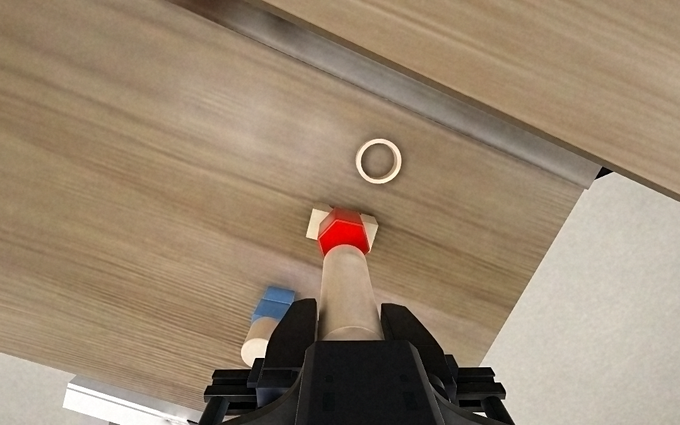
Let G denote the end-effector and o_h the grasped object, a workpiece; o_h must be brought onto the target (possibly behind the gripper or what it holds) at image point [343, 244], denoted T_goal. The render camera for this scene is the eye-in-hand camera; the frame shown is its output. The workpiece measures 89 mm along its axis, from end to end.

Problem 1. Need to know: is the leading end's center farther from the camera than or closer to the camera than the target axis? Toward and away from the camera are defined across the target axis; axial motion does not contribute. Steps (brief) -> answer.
Leading end at (344, 263), target at (343, 244)
Gap along the axis ≈ 25.1 mm
Pushed straight on, it lands at (343, 249)
Its miss has a component of 5.2 px farther from the camera
Scale that way ≈ 1.2 px/mm
Offset = 5.2 / 1.2 = 4.3 mm
Answer: farther
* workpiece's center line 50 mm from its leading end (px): (348, 304)
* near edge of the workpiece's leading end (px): (343, 243)
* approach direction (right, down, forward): [-0.02, -0.26, 0.97]
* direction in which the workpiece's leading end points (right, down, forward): [-0.02, -0.26, 0.96]
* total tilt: 1°
